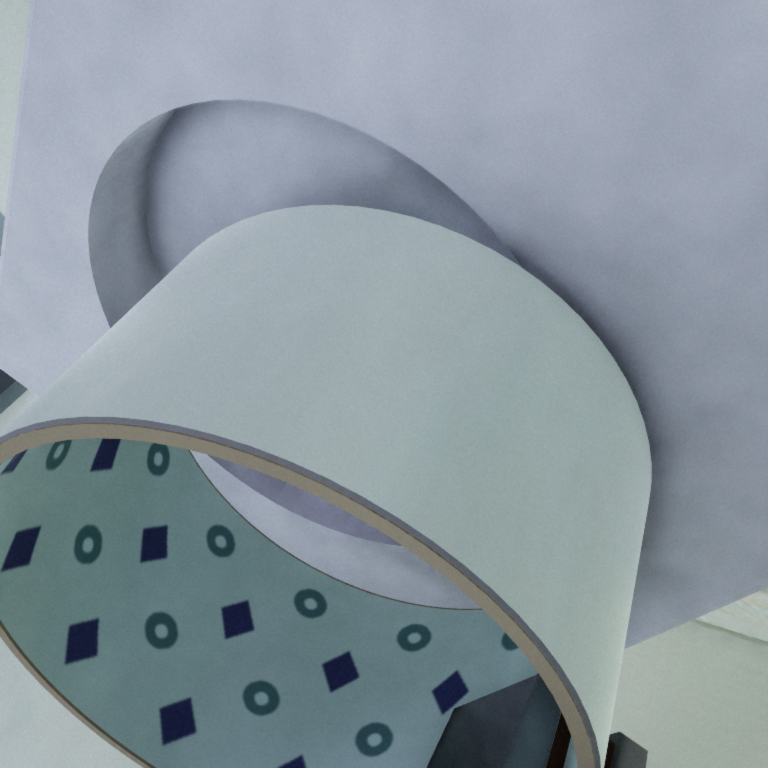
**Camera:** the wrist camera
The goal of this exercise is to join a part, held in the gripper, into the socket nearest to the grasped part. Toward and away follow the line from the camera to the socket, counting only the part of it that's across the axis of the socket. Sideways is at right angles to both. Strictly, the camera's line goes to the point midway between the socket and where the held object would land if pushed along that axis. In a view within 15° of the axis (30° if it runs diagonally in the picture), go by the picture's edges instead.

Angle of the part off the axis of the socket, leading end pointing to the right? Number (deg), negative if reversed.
-3

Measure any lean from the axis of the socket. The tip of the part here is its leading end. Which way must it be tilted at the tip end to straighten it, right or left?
right

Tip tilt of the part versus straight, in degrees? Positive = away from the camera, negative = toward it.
+6°

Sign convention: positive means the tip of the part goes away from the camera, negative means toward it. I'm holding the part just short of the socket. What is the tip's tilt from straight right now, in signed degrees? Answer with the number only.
6

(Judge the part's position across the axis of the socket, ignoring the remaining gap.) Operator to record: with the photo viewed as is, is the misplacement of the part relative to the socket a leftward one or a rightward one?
Rightward

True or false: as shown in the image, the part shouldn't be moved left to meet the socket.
False

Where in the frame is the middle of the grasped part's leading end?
[380, 443]

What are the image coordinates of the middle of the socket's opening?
[309, 361]

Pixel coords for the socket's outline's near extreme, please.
[428, 171]

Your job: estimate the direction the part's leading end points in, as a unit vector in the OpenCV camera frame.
[0.34, -0.60, 0.73]

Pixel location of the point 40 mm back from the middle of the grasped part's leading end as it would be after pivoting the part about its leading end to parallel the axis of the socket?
[239, 658]

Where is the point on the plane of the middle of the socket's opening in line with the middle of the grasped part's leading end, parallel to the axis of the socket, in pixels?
[397, 417]

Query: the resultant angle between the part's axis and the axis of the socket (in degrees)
7°
